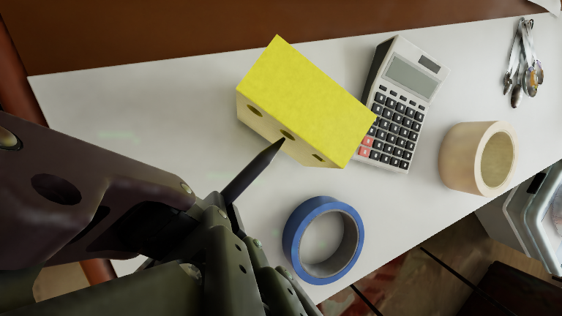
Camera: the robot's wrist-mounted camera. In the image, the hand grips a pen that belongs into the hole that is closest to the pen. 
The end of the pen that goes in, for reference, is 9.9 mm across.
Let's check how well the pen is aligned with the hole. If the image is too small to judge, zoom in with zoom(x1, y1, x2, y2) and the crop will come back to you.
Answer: zoom(220, 110, 320, 210)
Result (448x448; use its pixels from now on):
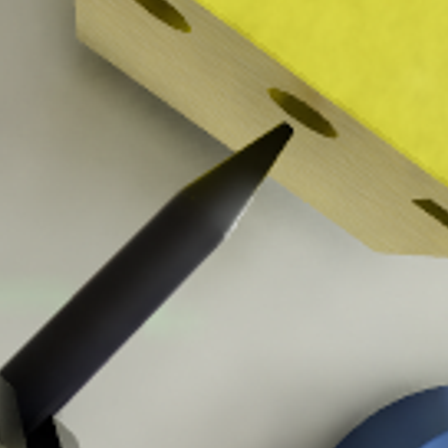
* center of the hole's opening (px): x=302, y=113
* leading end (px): x=288, y=127
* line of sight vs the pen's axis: 70.0 degrees
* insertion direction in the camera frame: [0.56, -0.82, 0.12]
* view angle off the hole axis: 76.8 degrees
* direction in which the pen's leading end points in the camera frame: [0.66, -0.70, 0.27]
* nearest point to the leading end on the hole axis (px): x=293, y=126
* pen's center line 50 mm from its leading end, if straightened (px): x=93, y=405
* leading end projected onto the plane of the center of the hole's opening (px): x=296, y=115
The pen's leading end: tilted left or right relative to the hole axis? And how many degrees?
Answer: right, 8.9 degrees
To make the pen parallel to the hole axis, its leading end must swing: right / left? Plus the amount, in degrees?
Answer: left, 8.9 degrees
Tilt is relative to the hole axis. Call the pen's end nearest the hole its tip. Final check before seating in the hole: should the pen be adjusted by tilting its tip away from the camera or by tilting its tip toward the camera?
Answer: It should be adjusted by tilting its tip 8.2° toward the camera.
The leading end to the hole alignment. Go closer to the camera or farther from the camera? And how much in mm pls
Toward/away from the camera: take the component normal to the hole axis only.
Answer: closer, 3.1 mm
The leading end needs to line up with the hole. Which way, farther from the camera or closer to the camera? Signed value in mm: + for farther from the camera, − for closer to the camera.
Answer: -3.1
